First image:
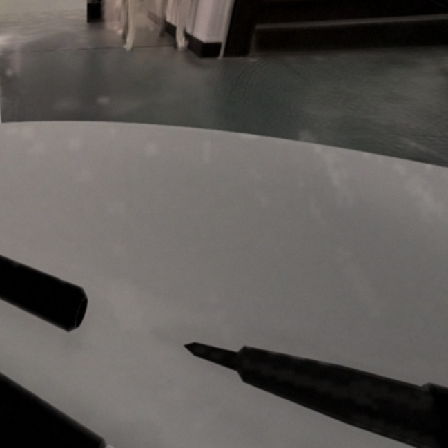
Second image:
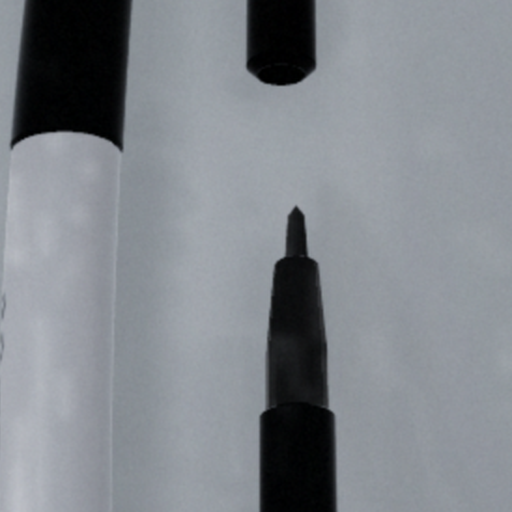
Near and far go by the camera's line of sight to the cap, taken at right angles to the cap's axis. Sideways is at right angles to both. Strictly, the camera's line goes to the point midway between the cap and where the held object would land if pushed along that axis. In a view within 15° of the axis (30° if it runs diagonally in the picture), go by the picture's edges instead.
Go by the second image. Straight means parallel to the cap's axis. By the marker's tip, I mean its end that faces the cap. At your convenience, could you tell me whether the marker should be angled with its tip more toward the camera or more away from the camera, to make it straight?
Toward

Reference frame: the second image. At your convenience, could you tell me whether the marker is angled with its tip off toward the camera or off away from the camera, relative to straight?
Away

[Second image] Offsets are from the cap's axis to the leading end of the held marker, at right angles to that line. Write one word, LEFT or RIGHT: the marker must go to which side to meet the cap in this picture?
LEFT
